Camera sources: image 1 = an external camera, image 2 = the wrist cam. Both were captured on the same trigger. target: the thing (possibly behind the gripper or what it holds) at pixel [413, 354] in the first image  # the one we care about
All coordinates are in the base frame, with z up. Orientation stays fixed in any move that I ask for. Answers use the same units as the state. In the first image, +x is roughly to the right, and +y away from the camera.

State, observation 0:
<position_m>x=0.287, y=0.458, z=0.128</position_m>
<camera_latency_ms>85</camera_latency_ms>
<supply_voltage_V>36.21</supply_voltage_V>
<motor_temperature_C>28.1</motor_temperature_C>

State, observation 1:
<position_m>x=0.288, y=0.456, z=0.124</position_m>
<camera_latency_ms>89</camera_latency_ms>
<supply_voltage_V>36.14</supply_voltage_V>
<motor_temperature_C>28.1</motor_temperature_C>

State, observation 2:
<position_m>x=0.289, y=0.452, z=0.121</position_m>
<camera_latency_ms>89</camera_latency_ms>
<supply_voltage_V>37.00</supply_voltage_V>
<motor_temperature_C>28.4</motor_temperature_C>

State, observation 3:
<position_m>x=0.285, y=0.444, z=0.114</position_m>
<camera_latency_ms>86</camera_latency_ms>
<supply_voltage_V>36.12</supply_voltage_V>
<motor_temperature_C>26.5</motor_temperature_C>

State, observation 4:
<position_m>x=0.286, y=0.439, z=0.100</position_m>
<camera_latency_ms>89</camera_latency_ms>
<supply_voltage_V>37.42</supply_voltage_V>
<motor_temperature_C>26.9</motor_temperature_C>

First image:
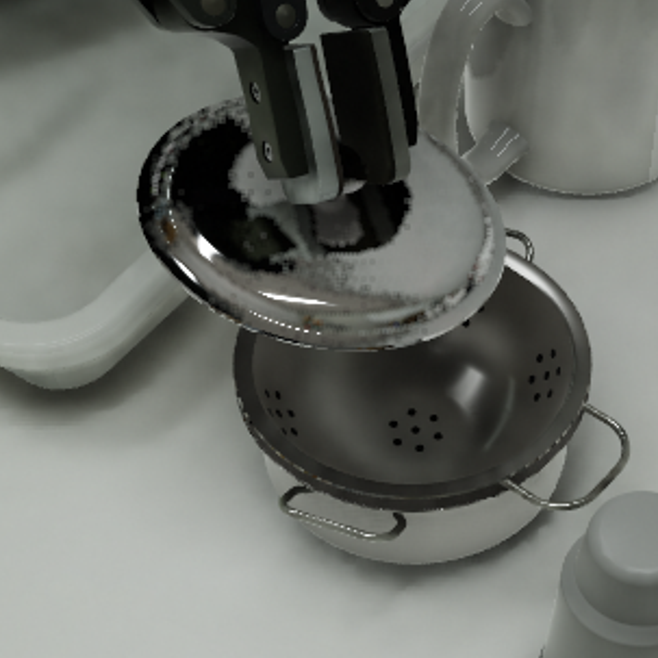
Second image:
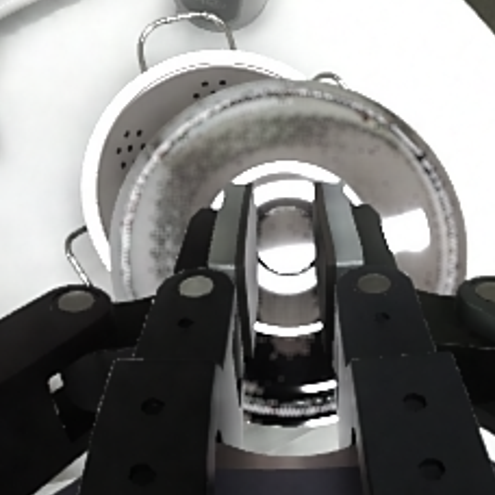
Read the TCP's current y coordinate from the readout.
0.439

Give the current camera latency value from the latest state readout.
89 ms
